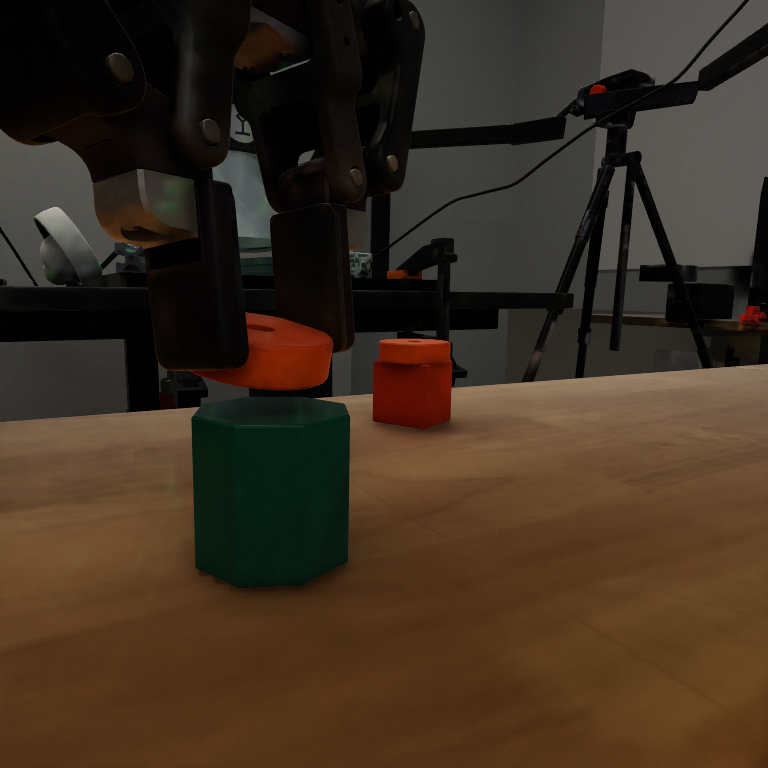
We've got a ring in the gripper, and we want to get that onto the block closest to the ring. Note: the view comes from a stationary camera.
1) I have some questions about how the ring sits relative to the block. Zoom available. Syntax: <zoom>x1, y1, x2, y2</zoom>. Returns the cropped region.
<zoom>60, 230, 380, 550</zoom>
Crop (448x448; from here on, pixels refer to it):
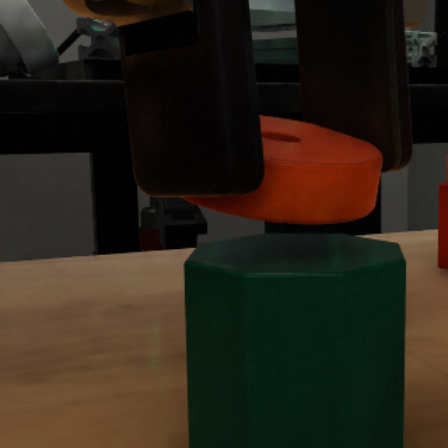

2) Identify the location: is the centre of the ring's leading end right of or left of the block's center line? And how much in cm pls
left, 0.5 cm

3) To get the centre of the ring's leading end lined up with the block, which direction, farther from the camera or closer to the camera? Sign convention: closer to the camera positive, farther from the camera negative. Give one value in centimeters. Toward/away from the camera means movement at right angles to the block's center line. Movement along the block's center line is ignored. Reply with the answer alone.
+0.1

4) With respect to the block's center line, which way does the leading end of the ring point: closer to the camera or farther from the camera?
farther

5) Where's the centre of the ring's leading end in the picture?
[270, 191]

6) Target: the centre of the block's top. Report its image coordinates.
[297, 250]

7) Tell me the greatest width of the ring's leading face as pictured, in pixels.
216 px

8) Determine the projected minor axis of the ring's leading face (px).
56 px

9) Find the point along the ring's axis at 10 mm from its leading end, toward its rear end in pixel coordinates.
[278, 136]

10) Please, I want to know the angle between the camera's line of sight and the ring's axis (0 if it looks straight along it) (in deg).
75°

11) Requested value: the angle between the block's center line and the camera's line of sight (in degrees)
79°

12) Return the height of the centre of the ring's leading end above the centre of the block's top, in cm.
1.0 cm

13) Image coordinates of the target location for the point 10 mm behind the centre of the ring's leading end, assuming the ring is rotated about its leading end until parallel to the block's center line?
[270, 134]

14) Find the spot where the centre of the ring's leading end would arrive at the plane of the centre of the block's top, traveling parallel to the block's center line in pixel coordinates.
[271, 249]
